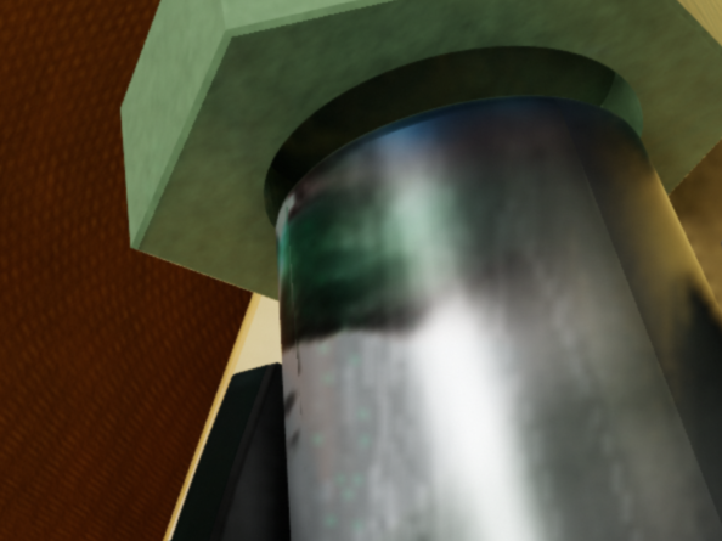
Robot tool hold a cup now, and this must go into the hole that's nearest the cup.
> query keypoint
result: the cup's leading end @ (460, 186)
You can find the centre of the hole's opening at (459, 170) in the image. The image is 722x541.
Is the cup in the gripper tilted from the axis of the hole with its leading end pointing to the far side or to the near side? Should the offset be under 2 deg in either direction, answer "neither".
Near side
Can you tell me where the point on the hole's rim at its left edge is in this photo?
(270, 221)
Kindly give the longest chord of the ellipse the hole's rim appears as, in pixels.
389 px
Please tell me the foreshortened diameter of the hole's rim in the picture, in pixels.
205 px
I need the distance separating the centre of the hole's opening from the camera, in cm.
17.4 cm
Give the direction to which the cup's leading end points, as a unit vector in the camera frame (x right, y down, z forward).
[-0.25, -0.84, 0.49]
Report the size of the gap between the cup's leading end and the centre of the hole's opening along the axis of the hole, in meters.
0.0029 m
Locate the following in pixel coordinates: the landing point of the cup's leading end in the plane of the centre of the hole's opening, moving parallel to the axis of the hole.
(456, 169)
